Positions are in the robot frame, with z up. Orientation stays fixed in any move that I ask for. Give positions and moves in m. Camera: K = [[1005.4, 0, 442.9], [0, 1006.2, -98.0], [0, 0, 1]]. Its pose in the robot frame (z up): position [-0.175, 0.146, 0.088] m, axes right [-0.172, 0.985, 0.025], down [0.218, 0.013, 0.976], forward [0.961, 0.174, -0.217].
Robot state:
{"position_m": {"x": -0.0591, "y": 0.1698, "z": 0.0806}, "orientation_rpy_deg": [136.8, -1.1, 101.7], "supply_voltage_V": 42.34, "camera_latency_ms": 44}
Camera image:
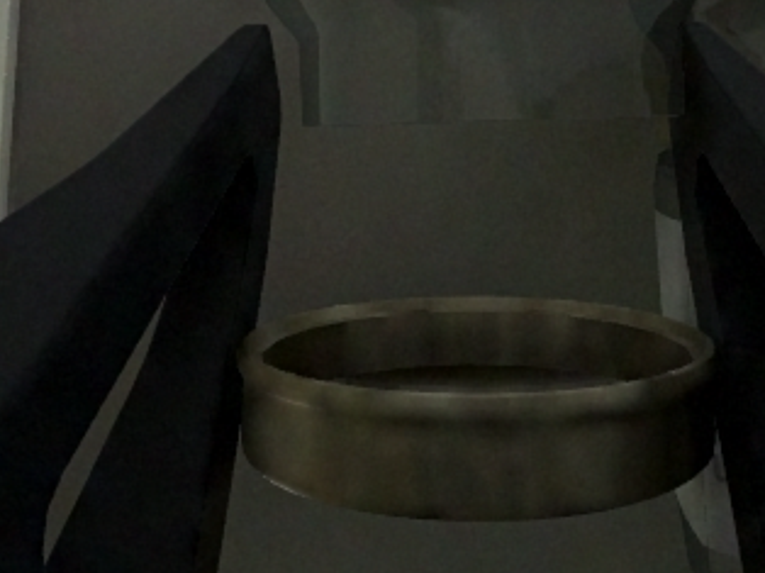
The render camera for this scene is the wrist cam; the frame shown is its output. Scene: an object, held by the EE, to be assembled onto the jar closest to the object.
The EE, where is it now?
{"x": -0.0591, "y": 0.1698, "z": 0.0806}
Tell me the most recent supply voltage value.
42.34 V
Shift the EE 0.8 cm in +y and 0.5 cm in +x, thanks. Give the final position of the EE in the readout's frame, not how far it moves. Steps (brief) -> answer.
Now at {"x": -0.0591, "y": 0.1698, "z": 0.0806}
Move by {"x": 0.0050, "y": 0.0080, "z": 0.0000}
x: -0.0591 + 0.0050 = -0.0541
y: 0.1698 + 0.0080 = 0.1778
z: 0.0806 + 0.0000 = 0.0806
Final answer: {"x": -0.0541, "y": 0.1778, "z": 0.0806}
